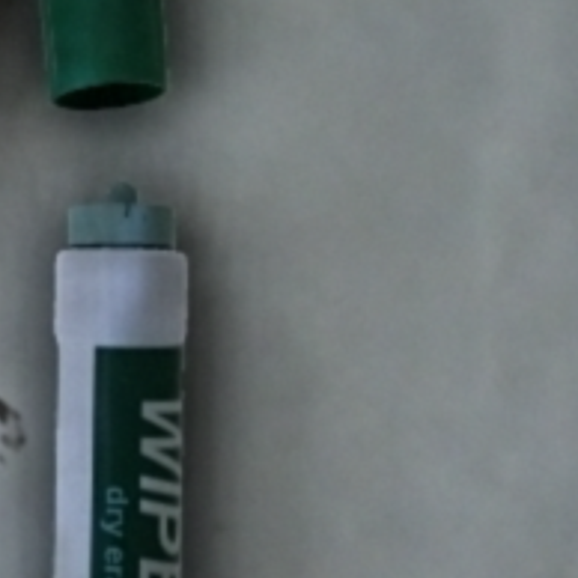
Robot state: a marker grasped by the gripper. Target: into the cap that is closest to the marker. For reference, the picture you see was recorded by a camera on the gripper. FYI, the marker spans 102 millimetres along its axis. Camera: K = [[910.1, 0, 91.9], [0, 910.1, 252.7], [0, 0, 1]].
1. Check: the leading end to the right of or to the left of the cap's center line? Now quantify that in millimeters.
right, 0.8 mm
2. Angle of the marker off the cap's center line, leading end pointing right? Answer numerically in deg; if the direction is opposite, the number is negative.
7
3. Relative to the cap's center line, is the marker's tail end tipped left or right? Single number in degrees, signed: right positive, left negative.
-7
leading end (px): x=123, y=181
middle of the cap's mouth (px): x=108, y=96
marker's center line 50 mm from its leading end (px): x=117, y=562
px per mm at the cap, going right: 7.4
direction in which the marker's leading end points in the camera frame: [0.02, -1.00, 0.05]
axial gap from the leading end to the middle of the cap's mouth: 11.9 mm
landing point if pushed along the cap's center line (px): x=114, y=93
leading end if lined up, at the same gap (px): x=117, y=183
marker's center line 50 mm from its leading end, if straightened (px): x=162, y=561
